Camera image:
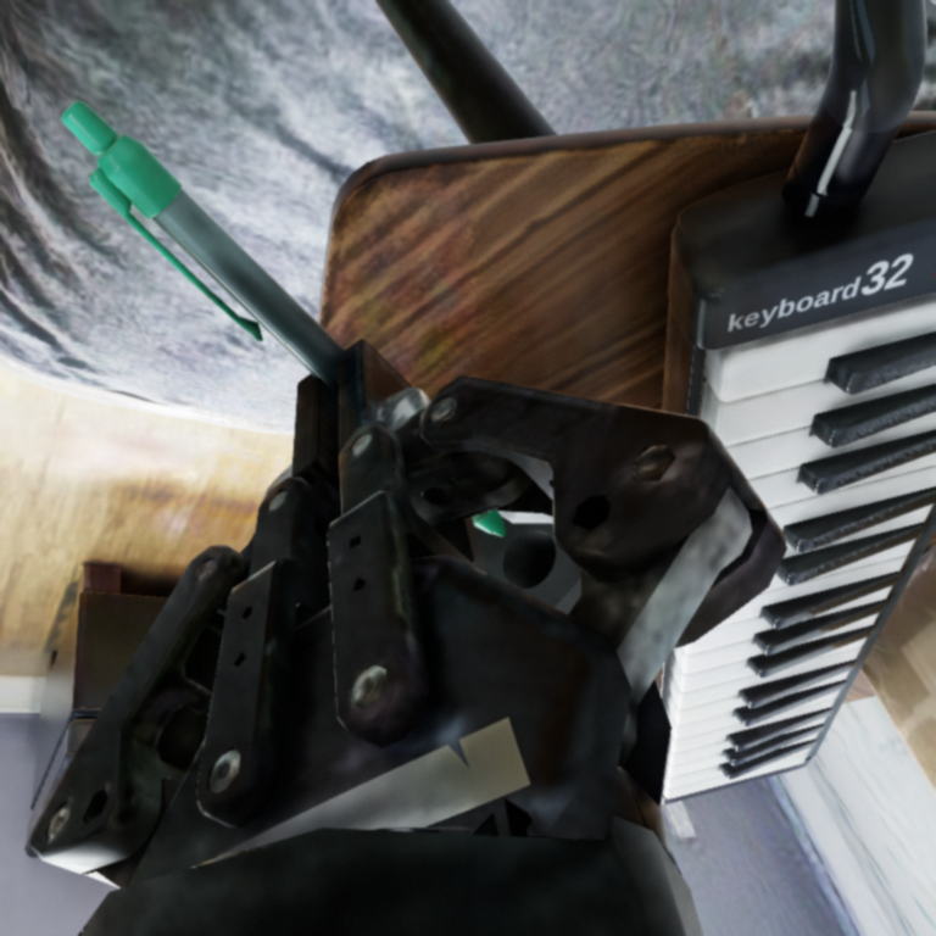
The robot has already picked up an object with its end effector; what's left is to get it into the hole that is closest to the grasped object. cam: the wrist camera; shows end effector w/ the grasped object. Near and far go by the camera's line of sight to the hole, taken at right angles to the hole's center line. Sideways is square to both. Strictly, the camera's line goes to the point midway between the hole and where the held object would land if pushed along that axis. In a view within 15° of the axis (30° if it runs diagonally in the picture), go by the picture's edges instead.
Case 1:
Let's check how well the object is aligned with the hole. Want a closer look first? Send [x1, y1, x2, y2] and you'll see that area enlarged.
[430, 470, 590, 630]
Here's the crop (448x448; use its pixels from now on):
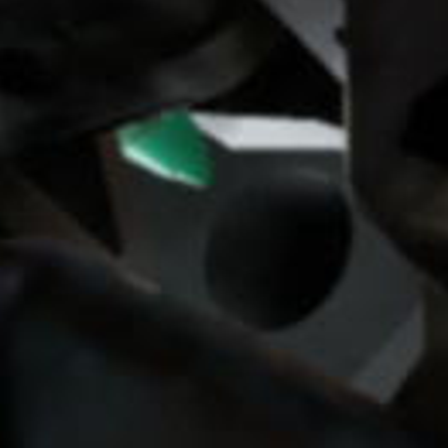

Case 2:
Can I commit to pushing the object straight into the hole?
No. Swing the object's back end 9° down in the image and 10° toward the camera, pivoting on its leading end. Shift the object 2 mm down in the image and 10 mm toward the camera. Then guide it straight in.

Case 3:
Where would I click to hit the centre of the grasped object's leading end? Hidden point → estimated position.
(206, 178)

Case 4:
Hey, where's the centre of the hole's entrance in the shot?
(276, 248)

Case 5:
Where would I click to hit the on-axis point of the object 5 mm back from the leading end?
(177, 149)

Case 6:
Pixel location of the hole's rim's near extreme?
(335, 287)

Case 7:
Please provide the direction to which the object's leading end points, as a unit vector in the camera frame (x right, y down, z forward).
[0.58, 0.59, 0.55]

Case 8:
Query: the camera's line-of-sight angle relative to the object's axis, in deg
51

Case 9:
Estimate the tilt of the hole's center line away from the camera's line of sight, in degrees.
39

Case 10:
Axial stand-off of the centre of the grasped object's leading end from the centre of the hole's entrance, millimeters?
3 mm

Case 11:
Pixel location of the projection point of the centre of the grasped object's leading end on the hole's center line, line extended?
(258, 237)

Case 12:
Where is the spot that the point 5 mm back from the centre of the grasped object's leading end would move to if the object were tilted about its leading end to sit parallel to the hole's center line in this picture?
(177, 159)

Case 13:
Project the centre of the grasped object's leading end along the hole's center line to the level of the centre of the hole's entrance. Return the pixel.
(224, 190)

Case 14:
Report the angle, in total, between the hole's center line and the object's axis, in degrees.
13
